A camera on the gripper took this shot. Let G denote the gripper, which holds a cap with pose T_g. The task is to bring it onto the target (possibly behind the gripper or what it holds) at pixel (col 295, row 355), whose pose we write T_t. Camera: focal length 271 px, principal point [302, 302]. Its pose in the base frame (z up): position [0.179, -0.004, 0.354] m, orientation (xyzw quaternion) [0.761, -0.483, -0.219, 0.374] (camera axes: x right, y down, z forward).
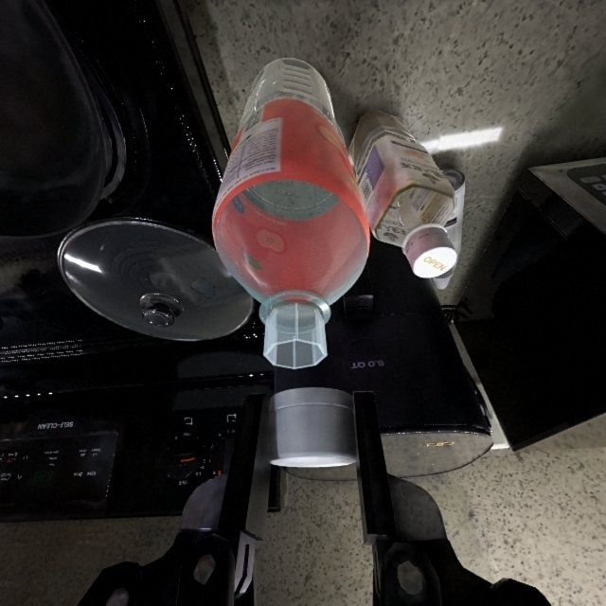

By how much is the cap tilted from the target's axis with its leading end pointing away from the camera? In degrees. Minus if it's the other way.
-2
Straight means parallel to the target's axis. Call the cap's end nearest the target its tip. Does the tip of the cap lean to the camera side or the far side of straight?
It leans to the camera side, by 2°.
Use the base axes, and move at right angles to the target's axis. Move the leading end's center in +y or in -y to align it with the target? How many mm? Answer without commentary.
6.2 mm +y
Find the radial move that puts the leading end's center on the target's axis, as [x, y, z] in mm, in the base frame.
[-0.3, 6.2, 0.0]
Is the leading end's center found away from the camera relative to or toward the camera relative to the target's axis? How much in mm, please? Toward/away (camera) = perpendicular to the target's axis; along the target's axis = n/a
2.5 mm away
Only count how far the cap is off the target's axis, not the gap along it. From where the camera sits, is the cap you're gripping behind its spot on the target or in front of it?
Behind
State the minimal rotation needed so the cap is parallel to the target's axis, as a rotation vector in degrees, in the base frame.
[0, 3, 0]
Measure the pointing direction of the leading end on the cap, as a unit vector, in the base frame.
[0.04, 0.01, -1.00]
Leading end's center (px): [311, 400]
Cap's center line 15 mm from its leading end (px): [313, 445]
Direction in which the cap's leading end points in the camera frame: [-0.01, -0.81, 0.59]
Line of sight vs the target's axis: 62°
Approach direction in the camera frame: [-0.03, -0.78, 0.62]
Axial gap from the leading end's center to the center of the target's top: 17.6 mm
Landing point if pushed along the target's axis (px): [309, 357]
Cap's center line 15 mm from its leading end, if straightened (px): [313, 444]
